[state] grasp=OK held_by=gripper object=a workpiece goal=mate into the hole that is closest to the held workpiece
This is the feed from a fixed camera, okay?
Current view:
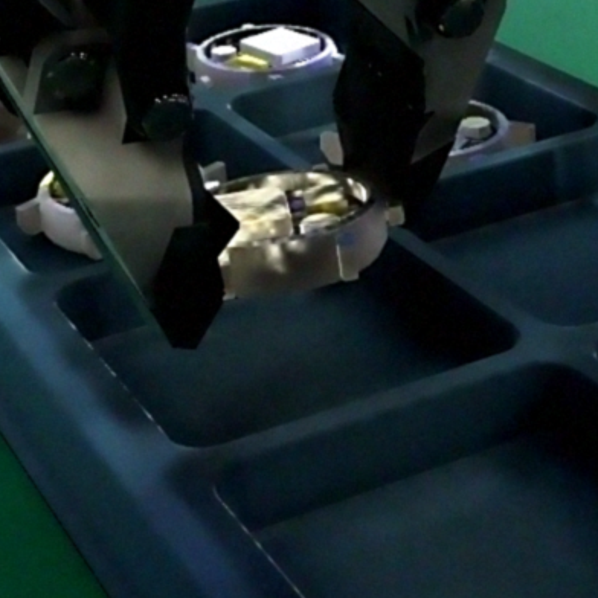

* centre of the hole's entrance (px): [274, 313]
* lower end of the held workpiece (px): [281, 258]
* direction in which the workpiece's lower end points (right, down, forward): [0.17, 0.95, 0.28]
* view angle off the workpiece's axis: 68°
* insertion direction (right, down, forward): [0.09, 0.92, 0.37]
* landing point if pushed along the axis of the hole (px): [284, 307]
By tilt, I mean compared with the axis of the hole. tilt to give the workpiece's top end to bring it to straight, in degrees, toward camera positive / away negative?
+5°
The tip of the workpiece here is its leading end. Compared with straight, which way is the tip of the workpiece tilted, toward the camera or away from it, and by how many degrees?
Toward the camera, 5°
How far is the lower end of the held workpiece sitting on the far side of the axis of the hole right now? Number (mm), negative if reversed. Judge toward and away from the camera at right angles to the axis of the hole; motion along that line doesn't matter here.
2.1
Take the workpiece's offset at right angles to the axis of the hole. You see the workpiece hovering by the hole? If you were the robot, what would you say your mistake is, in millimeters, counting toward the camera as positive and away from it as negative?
-2.1 mm
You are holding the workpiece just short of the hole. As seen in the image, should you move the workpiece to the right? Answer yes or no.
No
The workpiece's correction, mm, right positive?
-1.7 mm
